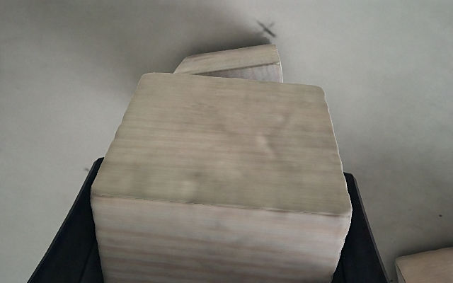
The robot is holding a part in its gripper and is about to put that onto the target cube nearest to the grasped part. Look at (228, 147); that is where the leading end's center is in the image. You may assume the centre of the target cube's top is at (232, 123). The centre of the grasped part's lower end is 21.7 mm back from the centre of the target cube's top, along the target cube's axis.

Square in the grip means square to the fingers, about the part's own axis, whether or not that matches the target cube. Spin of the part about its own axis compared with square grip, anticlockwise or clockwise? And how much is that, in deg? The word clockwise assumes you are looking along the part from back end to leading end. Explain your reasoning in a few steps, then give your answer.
Across its leading end, its midline runs from (147, 140) to (309, 154)
Square in the fingers, that would run from (147, 142) to (309, 153)
So it's rolled about 1° clockwise
Answer: 1° clockwise
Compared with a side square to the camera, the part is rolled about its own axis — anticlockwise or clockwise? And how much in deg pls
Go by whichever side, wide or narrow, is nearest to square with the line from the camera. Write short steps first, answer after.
Across its leading end, its midline runs from (147, 140) to (309, 154)
Square to the camera, that would run from (147, 139) to (309, 155)
So it's rolled about 1° anticlockwise
Answer: 1° anticlockwise
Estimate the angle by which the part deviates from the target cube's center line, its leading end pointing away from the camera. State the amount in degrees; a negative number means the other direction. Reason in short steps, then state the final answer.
If it were straight, the part would be seen about 22° from end-on
It's seen about 37° from end-on
Its back end leans 37 - 22 = 15° further from the camera, so its leading end points nearer to the camera
Answer: -15
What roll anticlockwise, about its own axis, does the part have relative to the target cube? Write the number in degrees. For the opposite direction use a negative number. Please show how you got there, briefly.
Across its leading end, its midline runs from (147, 140) to (309, 154)
Matched to the target cube, that would run from (150, 155) to (310, 139)
So it's rolled about 13° clockwise
Answer: -13
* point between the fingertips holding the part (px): (223, 184)
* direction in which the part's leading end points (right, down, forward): [0.06, -0.59, 0.80]
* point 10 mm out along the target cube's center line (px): (230, 133)
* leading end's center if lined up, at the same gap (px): (228, 146)
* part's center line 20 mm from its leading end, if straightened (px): (224, 176)
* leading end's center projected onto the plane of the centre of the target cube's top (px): (231, 124)
